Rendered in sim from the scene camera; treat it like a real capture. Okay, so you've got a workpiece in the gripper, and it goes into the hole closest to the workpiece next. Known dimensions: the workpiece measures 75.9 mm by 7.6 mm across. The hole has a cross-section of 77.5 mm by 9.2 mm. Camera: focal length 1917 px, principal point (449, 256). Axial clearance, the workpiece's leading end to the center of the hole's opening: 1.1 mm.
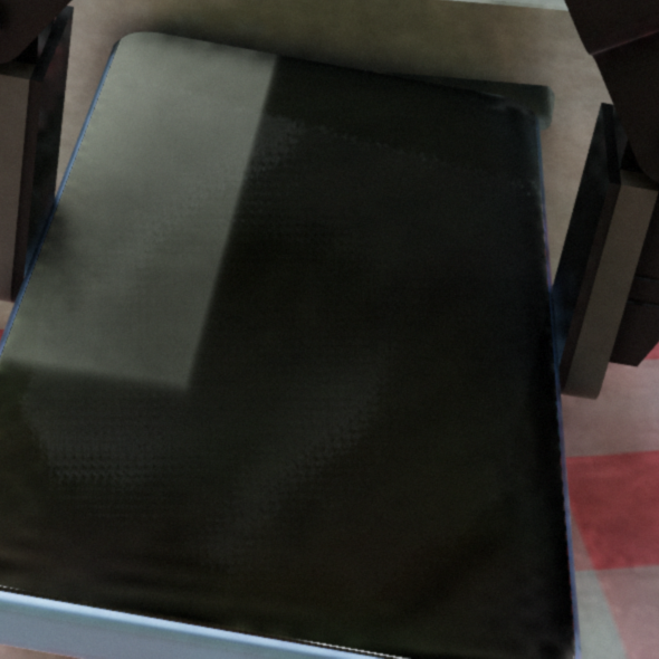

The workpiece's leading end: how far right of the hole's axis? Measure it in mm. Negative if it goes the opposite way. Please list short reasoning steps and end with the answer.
Leading end at (326, 79), hole at (340, 90)
Gap along the axis ≈ 1.1 mm
Pushed straight in, it lands at (327, 77)
Its miss has a component of 14.7 px left
Scale that way ≈ 5.57 px/mm
Offset = 14.7 / 5.57 = 2.6 mm
Answer: -2.6
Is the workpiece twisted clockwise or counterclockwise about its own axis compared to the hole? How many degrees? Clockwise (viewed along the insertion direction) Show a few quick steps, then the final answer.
Across its leading end, its midline runs from (134, 45) to (515, 113)
Matched to the hole, that would run from (133, 63) to (518, 96)
So it's rolled about 6° clockwise
Answer: clockwise, 6°
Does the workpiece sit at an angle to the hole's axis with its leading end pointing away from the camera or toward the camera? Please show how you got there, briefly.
If it were straight, the workpiece would be seen about 28° from end-on
It's seen about 23° from end-on
Its back end leans 28 - 23 = 5° toward the camera, so its leading end points away from the camera
Answer: away
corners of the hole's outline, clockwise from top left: (124, 48), (556, 86), (550, 131), (124, 94)
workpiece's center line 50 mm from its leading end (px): (310, 204)
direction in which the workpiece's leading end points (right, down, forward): [0.00, -0.47, 0.88]
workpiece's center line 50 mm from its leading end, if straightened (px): (308, 227)
